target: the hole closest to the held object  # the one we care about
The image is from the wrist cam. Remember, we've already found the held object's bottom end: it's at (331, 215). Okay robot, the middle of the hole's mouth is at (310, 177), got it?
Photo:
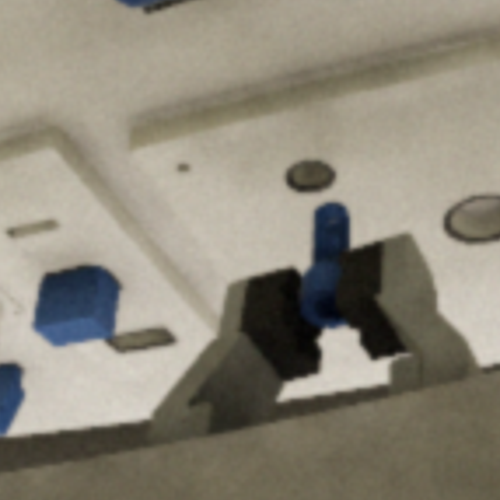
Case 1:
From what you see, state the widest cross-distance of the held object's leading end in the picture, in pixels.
36
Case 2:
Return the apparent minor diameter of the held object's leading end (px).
26
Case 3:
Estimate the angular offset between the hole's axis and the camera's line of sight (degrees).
50
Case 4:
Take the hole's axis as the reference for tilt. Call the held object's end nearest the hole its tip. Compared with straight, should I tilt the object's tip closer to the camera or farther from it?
Closer to the camera.
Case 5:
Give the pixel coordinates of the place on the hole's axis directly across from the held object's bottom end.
(310, 232)
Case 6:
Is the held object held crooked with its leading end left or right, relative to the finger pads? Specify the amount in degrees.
2° left
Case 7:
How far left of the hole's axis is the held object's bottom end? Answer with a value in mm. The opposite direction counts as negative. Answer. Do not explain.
-4.8
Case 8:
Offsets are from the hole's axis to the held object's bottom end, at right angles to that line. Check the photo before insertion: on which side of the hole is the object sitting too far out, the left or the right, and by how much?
The right, 4.8 mm
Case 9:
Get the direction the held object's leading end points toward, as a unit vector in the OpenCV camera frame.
[-0.05, -0.68, 0.73]
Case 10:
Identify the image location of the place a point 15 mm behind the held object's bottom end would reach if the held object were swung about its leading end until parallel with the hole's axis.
(332, 270)
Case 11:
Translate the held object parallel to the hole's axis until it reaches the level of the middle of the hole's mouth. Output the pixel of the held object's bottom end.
(330, 159)
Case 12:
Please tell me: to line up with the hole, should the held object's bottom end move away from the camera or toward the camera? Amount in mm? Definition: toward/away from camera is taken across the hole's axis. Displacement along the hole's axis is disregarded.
6.4 mm away
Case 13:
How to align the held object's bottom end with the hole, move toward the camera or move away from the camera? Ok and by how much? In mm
6.4 mm away
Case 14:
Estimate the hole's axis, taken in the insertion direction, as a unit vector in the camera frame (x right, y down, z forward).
[-0.06, -0.79, 0.61]
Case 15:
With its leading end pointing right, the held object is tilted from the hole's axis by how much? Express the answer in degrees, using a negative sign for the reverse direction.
1
